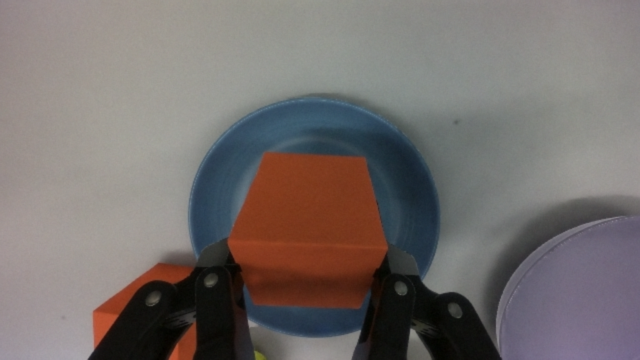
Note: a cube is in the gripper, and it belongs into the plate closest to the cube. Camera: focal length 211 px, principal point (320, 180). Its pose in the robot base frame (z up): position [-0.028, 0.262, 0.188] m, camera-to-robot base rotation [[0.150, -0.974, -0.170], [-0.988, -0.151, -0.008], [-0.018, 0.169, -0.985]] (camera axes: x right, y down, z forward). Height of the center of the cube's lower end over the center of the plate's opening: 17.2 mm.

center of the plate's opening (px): (312, 229)
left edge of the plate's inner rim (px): (191, 211)
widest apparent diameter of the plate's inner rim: 247 px
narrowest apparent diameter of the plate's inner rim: 232 px
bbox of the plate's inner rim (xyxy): [191, 101, 436, 335]
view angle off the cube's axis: 44°
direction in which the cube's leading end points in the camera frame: [0.02, -0.65, 0.76]
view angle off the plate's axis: 23°
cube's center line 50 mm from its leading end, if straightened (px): (308, 216)
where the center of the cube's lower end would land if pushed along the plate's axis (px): (314, 186)

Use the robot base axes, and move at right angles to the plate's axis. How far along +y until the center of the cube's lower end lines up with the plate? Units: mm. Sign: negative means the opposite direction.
-3.8

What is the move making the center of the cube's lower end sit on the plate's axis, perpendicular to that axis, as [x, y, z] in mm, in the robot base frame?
[-34.8, -3.8, 0.0]

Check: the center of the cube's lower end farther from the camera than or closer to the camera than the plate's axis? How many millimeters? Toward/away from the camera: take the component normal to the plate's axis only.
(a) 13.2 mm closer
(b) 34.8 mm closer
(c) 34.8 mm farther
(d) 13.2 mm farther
b

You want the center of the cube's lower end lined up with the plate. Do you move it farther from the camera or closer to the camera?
farther

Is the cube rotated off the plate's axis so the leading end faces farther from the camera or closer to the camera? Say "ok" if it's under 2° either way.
closer

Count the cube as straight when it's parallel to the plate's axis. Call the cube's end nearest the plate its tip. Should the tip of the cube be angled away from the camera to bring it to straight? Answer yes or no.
yes

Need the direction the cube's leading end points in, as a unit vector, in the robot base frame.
[0.51, 0.07, -0.86]

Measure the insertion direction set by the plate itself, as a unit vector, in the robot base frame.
[0.00, 0.00, -1.00]
